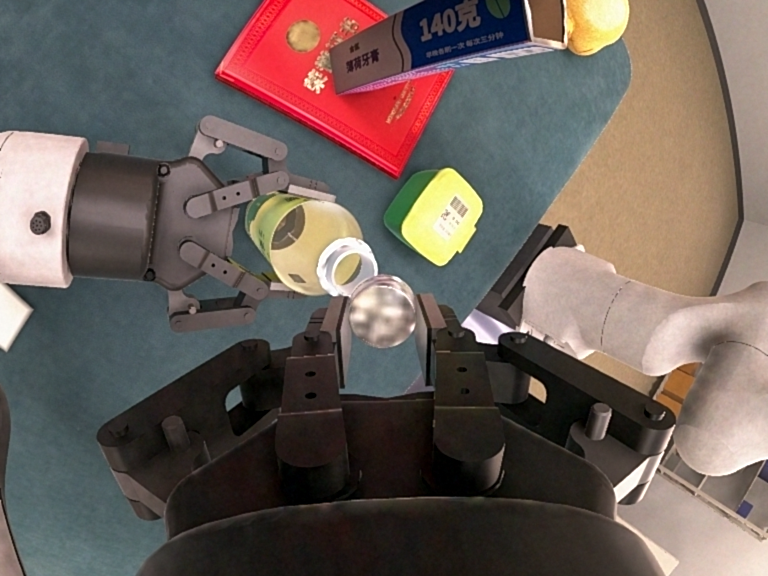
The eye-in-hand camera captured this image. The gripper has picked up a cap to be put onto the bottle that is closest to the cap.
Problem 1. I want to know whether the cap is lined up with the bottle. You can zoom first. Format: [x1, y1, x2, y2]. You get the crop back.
[250, 220, 420, 390]
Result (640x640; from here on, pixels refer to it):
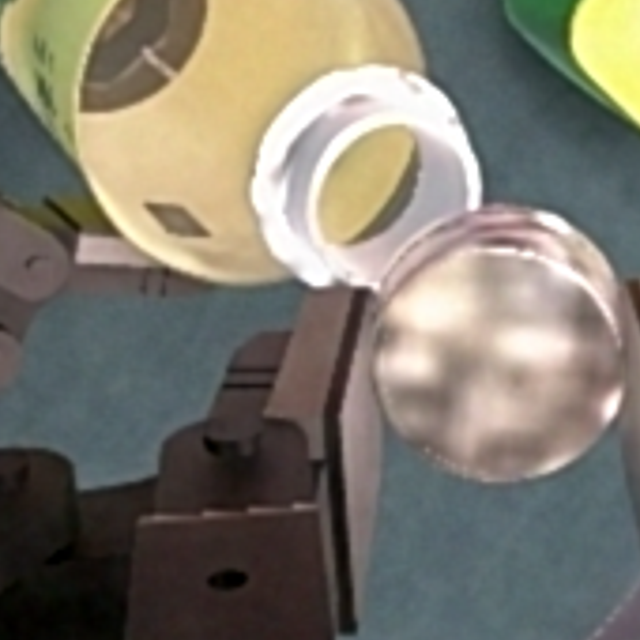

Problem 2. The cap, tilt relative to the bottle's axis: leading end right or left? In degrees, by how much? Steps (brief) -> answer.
Leading end at x=498, y=326
10 mm back along its center line: x=499, y=359
If it were straight, that would be at x=541, y=358
The difference has a component of 38.3 px left
At about 8.61 px/mm, that's 38.3 / 8.61 = 4.4 mm
Its tail end leans asin(4.4 / 10) = 26° that way, so its leading end points right
So: Right, 26 deg

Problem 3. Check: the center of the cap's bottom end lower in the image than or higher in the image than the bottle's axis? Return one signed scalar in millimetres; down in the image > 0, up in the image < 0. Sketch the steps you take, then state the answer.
Leading end at x=498, y=326, bottle at x=395, y=203
Gap along the axis ≈ 35.1 mm
Pushed straight on, it lands at x=377, y=236
Its miss has a component of 30.4 px down in the image
Scale that way ≈ 7.26 px/mm
Offset = 30.4 / 7.26 = 4.2 mm
So: +4.2

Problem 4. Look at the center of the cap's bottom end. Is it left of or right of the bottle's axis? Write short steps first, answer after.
Leading end at x=498, y=326, bottle at x=395, y=203
Gap along the axis ≈ 35.1 mm
Pushed straight on, it lands at x=377, y=236
Its miss has a component of 19.3 px left
Scale that way ≈ 7.11 px/mm
Offset = 19.3 / 7.11 = 2.7 mm
So: Left

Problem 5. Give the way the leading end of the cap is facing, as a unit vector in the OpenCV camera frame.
[-0.01, -0.30, 0.96]

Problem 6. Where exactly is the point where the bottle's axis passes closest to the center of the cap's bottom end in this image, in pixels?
x=520, y=287
